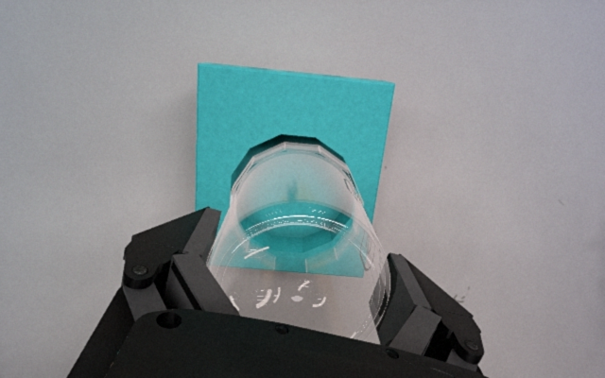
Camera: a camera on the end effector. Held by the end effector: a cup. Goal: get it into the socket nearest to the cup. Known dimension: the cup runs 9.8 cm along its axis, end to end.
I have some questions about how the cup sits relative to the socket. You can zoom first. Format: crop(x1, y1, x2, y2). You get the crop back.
crop(130, 88, 420, 378)
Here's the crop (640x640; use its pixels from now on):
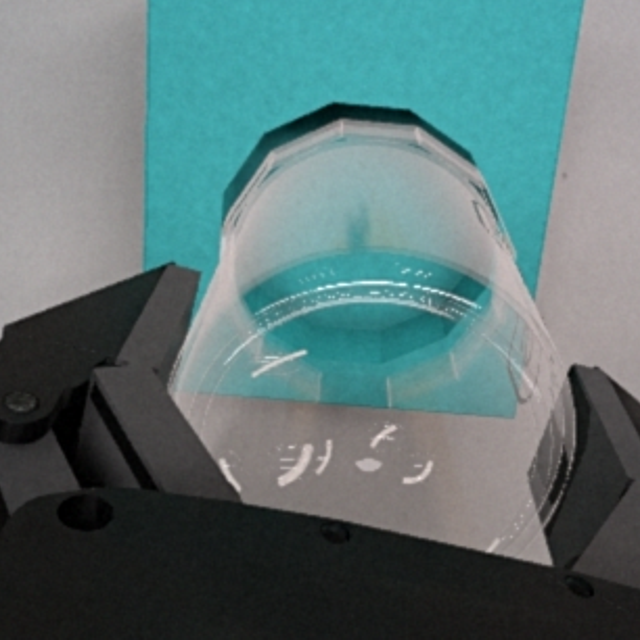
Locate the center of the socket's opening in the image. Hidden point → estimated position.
x=358, y=239
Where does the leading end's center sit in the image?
x=365, y=256
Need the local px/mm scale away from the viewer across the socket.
3.4
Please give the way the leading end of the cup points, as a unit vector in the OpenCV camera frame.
[-0.02, -0.31, 0.95]
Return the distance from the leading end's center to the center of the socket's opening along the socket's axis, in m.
0.004
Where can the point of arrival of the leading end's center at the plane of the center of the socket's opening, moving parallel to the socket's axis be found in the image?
x=365, y=251
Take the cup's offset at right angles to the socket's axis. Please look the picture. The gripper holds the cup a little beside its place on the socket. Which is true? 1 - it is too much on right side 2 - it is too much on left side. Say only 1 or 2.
1
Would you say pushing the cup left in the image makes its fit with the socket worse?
No
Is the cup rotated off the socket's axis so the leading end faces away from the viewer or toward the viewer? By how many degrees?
0°
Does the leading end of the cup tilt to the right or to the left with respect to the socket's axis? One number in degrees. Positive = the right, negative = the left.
0
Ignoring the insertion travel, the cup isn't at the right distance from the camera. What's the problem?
It's too far from the camera.
